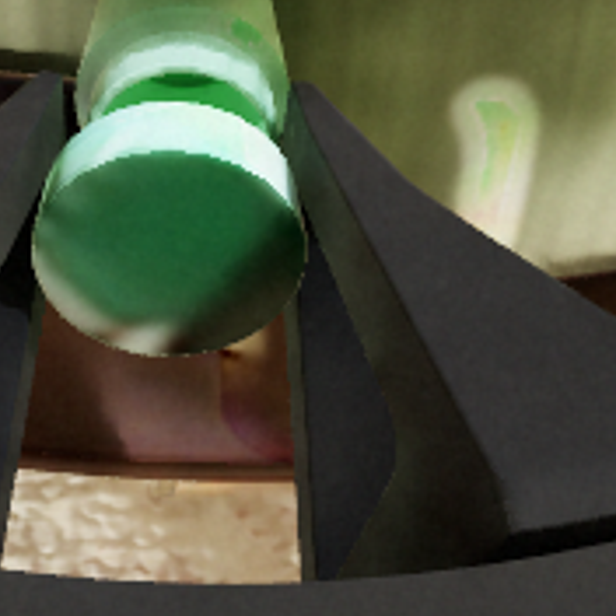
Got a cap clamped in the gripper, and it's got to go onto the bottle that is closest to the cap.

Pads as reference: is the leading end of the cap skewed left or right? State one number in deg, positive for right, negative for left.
0

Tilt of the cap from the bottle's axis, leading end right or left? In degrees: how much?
Left, 1°

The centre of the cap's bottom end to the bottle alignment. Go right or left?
Right

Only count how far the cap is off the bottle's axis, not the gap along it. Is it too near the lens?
No

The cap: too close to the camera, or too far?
Too far

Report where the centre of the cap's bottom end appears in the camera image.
[170, 207]

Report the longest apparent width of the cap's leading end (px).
251 px

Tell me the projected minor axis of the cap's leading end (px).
199 px

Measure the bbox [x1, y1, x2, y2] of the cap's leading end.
[45, 99, 296, 299]

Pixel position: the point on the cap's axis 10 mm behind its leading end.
[169, 259]

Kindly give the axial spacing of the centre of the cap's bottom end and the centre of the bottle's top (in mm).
9 mm

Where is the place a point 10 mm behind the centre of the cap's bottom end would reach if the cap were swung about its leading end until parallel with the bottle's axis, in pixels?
[167, 259]

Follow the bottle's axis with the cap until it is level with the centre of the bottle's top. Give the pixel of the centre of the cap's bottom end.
[172, 165]
